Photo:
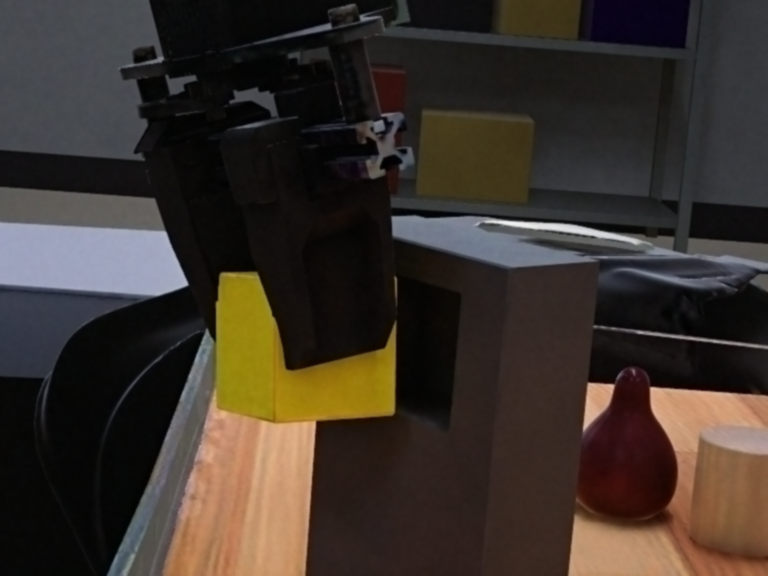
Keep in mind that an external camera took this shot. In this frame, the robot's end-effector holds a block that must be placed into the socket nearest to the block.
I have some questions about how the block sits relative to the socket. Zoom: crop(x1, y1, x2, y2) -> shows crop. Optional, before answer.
crop(170, 140, 550, 520)
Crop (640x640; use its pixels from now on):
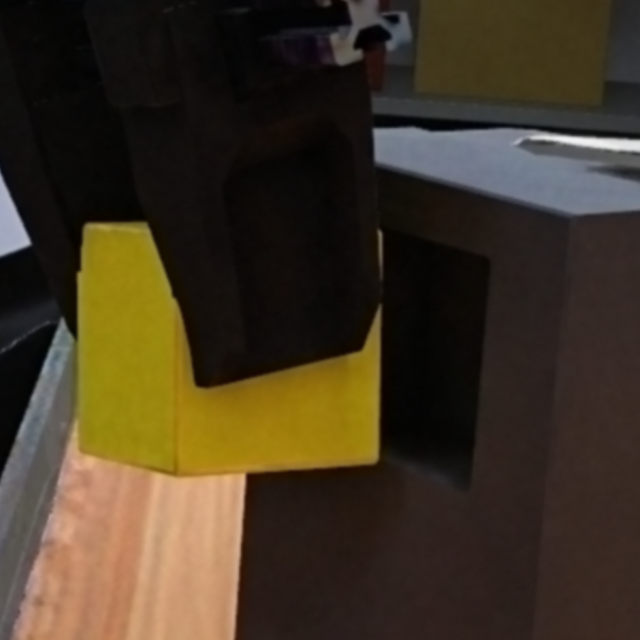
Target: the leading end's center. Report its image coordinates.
(325, 338)
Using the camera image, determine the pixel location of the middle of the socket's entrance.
(406, 351)
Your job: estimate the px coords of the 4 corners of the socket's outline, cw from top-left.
(344, 215), (490, 257), (470, 494), (327, 439)
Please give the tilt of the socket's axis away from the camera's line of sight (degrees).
50°
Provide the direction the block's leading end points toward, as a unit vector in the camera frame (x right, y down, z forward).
[0.85, -0.02, 0.52]
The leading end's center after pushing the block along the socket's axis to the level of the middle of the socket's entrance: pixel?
(361, 334)
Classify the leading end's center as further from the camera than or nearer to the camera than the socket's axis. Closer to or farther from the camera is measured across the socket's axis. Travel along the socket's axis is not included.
Further
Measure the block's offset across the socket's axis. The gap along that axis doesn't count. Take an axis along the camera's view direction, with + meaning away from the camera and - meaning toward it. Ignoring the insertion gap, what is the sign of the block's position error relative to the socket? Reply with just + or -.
+
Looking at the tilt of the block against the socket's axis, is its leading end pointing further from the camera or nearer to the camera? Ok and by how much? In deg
Nearer, 8°
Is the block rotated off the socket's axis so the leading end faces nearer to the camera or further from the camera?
Nearer
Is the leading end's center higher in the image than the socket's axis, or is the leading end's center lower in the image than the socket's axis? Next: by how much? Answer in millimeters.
Higher, 3 mm
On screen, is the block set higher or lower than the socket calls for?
higher
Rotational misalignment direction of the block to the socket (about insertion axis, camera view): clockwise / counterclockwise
counterclockwise
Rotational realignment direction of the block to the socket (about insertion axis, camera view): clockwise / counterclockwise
clockwise
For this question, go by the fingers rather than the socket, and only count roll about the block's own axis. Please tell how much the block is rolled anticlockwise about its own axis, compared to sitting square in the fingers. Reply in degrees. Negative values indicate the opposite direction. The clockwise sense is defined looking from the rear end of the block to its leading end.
-1
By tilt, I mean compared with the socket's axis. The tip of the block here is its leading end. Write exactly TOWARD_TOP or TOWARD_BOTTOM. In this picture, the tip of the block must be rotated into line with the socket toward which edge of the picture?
TOWARD_TOP
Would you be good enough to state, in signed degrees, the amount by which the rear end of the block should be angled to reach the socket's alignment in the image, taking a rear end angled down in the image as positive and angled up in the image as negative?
+3°
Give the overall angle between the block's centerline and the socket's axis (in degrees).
8°
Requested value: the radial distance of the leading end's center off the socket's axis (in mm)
9 mm
